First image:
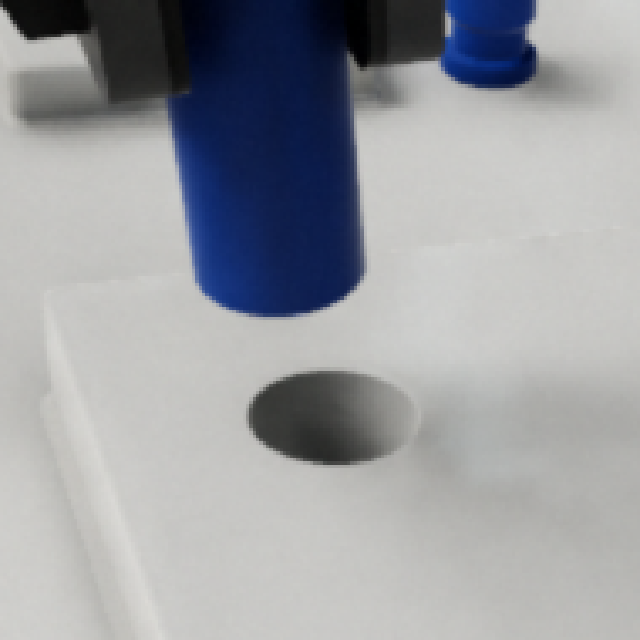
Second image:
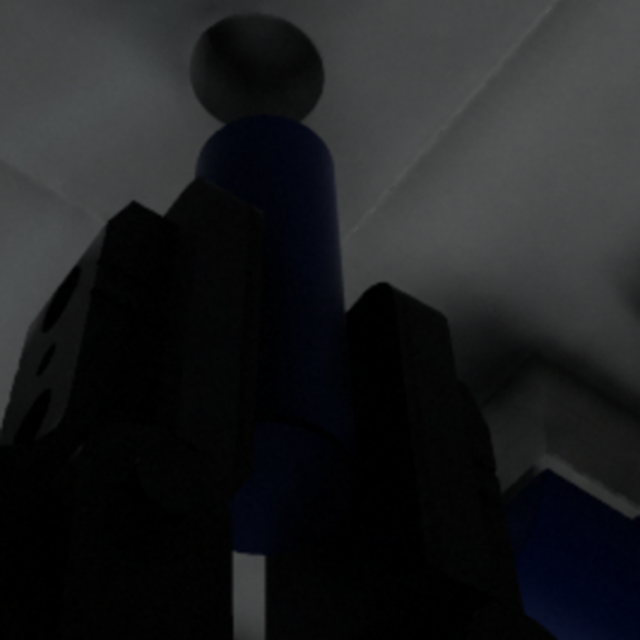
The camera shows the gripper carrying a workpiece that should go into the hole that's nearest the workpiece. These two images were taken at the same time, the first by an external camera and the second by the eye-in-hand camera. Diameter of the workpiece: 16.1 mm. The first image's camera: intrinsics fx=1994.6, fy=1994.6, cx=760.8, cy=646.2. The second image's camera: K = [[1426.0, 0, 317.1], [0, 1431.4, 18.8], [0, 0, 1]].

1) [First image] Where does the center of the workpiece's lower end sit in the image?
(281, 270)

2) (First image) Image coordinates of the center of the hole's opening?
(334, 415)

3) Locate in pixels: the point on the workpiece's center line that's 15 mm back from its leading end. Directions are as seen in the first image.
(264, 131)

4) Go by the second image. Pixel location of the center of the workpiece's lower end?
(265, 172)

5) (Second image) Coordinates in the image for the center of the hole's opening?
(256, 74)

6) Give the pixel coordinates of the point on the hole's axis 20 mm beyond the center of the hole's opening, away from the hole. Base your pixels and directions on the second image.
(234, 160)

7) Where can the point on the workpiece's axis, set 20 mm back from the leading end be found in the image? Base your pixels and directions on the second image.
(264, 278)

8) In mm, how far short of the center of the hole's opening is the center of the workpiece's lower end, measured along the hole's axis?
16.4 mm

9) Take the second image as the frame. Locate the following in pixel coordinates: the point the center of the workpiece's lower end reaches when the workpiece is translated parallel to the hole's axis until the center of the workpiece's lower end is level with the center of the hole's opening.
(279, 102)

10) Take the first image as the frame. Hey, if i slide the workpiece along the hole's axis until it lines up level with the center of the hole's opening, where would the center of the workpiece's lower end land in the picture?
(285, 413)

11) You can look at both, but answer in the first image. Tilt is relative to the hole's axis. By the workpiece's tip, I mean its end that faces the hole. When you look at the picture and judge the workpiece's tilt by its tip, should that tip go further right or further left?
The tip should go further left.

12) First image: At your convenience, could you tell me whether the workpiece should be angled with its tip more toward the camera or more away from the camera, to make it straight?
Toward

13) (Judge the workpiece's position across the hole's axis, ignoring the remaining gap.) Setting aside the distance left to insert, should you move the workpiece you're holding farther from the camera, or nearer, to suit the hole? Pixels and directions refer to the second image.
Nearer
